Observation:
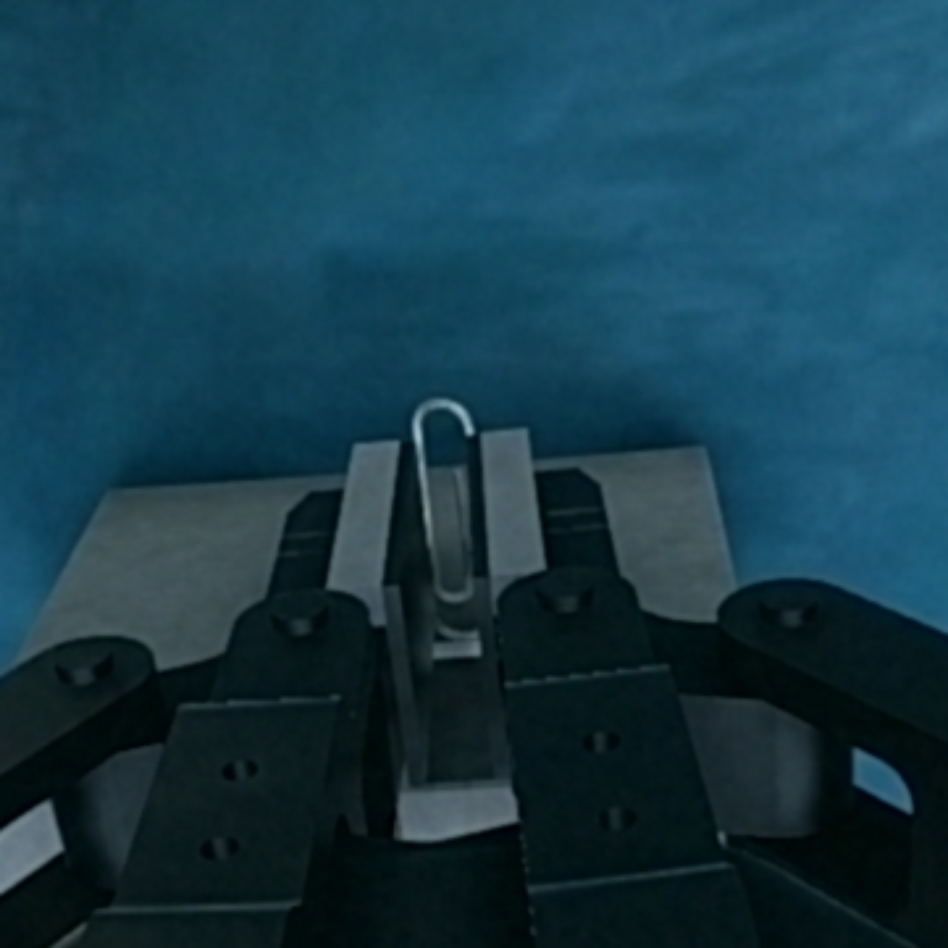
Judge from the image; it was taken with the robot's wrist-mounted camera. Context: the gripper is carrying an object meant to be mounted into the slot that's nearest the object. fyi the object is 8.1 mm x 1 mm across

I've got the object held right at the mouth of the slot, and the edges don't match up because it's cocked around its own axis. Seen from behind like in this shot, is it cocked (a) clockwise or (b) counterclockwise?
a
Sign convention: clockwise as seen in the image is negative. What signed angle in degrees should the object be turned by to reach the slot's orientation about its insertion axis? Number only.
13
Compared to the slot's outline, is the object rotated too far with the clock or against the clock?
with
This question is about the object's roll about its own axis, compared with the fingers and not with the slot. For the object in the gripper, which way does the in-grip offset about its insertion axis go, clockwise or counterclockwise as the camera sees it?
clockwise
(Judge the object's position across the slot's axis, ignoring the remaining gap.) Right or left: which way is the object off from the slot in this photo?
It's off to the right.
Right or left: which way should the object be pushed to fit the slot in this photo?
It should be pushed to the left.
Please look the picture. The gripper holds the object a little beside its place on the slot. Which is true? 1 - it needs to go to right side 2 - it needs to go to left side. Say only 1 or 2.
2
